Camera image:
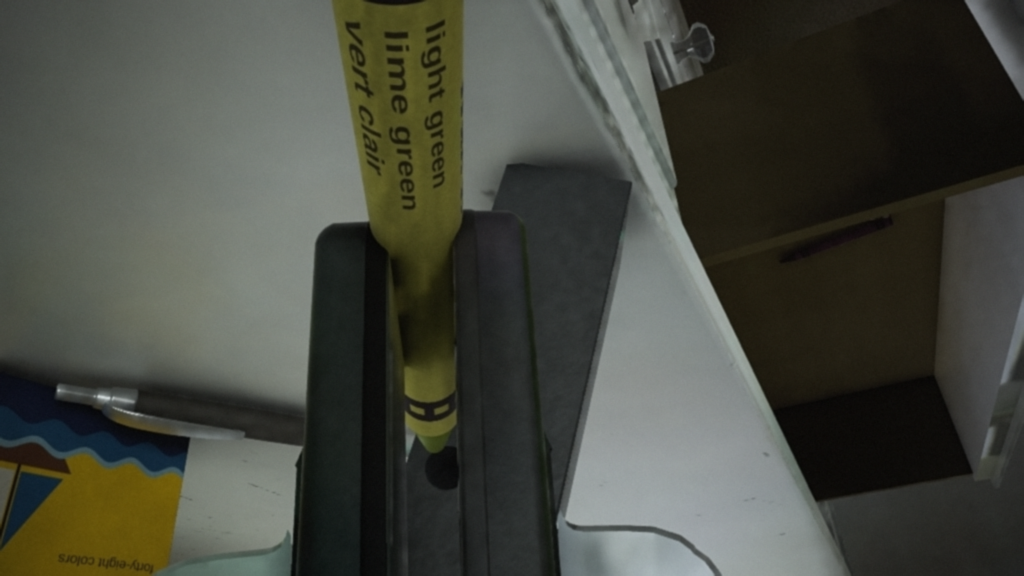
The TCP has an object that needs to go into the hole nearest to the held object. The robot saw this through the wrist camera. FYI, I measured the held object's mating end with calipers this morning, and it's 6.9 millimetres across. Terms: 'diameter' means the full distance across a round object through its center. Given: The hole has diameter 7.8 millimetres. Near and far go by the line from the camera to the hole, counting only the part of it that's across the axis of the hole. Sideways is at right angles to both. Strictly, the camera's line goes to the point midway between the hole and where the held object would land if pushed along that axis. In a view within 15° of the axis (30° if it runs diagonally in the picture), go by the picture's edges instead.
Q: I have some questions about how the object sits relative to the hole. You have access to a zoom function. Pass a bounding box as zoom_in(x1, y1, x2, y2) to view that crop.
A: zoom_in(350, 320, 590, 560)
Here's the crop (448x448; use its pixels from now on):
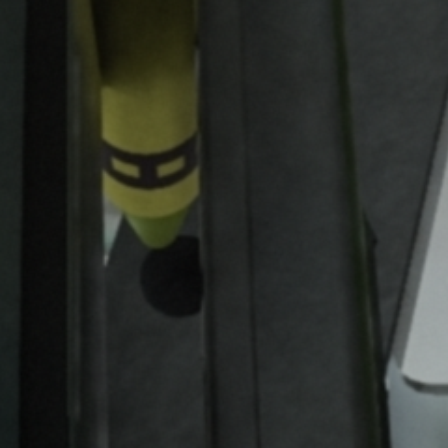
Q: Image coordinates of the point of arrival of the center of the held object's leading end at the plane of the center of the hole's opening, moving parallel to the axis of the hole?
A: (190, 311)
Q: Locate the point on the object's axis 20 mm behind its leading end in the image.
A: (149, 128)
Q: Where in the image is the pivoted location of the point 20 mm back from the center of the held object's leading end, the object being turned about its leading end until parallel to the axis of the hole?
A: (118, 131)
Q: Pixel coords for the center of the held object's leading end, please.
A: (158, 231)
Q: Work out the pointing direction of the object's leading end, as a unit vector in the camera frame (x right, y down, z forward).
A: [-0.06, 0.53, 0.85]
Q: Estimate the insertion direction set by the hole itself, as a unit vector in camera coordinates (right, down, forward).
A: [0.05, 0.51, 0.86]
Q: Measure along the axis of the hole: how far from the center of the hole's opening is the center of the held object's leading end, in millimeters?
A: 22.1 mm
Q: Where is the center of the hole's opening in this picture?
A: (181, 275)
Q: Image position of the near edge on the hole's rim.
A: (196, 313)
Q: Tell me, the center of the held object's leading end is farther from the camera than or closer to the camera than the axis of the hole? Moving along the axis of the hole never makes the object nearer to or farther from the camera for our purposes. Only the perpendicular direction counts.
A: closer
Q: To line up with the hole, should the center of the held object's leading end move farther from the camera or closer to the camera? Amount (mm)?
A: 3.5 mm farther
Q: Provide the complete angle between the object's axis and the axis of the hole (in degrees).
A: 6
